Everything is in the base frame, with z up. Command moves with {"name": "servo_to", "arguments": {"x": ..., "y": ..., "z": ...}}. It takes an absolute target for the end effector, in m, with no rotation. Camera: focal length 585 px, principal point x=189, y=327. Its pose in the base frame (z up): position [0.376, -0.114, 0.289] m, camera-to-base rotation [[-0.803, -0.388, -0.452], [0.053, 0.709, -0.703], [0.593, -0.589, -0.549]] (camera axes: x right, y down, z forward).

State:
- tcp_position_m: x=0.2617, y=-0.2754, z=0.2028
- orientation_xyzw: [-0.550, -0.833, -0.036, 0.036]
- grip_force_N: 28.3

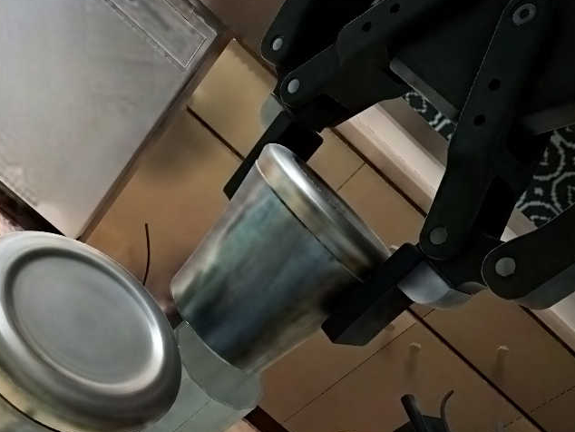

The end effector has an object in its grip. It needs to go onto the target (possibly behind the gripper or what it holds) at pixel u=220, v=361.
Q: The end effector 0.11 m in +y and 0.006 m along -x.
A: {"name": "servo_to", "arguments": {"x": 0.2557, "y": -0.1654, "z": 0.2028}}
